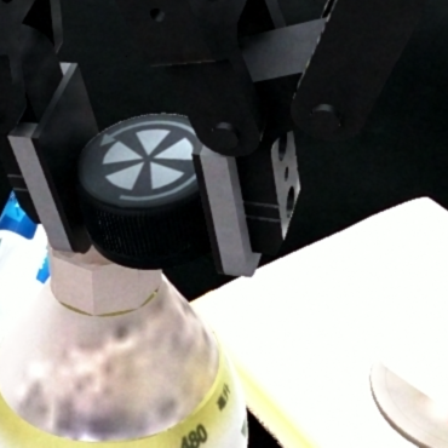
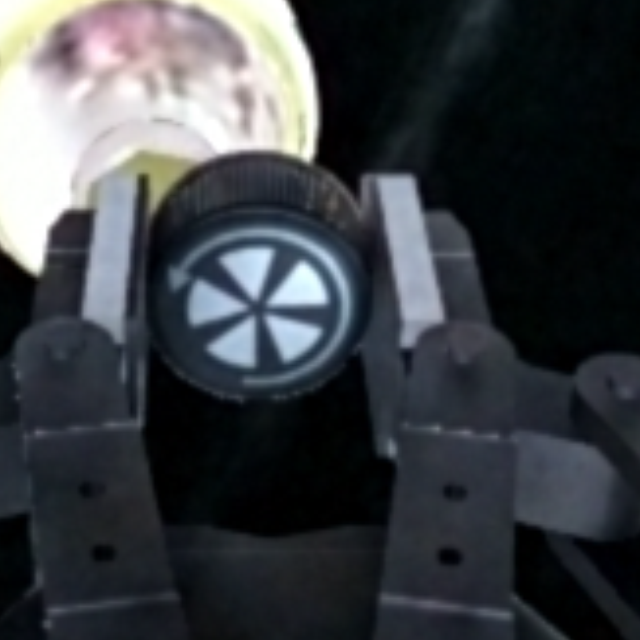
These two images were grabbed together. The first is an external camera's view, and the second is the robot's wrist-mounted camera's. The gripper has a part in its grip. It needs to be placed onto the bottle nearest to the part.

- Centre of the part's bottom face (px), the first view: [160, 216]
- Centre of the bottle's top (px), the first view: [103, 234]
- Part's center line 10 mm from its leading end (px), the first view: [152, 181]
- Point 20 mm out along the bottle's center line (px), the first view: [99, 158]
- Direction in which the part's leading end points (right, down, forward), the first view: [0.20, 0.75, 0.63]
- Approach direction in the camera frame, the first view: [0.04, 0.84, 0.55]
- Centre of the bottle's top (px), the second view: [155, 223]
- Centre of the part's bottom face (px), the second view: [256, 249]
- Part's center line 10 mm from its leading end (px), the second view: [257, 285]
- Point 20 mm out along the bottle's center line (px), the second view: [164, 271]
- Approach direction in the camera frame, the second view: [-0.10, -0.39, 0.92]
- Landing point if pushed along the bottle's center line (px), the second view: [248, 228]
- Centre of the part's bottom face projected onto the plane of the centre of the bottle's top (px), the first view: [161, 250]

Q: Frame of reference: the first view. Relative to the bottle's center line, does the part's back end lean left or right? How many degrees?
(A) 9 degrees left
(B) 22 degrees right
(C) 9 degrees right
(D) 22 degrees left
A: A

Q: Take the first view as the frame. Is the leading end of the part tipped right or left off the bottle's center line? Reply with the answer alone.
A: Right

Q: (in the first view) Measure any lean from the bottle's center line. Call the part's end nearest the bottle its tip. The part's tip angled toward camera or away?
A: away

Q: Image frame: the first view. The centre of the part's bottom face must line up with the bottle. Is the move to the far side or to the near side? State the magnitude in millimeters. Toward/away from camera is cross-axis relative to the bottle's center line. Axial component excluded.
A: Far side, 6.2 mm

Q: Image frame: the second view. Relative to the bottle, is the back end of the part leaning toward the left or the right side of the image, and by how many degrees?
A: Toward the left side, 8 degrees

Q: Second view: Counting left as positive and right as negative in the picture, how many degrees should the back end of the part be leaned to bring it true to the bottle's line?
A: -8°
